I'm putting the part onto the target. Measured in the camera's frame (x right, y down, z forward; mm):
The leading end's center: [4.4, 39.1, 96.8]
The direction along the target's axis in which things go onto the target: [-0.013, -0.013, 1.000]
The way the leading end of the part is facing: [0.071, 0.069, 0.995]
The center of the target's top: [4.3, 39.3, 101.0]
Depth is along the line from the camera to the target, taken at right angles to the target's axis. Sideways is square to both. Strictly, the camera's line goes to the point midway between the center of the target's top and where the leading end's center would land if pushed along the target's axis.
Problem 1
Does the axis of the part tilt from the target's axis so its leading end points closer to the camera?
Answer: No
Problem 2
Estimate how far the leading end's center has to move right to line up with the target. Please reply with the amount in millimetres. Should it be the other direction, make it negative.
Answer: -0.2
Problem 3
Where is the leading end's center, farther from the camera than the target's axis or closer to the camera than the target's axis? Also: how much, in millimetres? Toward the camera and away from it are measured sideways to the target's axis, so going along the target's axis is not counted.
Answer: Closer, 0.2 mm
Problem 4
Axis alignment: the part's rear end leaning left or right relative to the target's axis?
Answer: Left
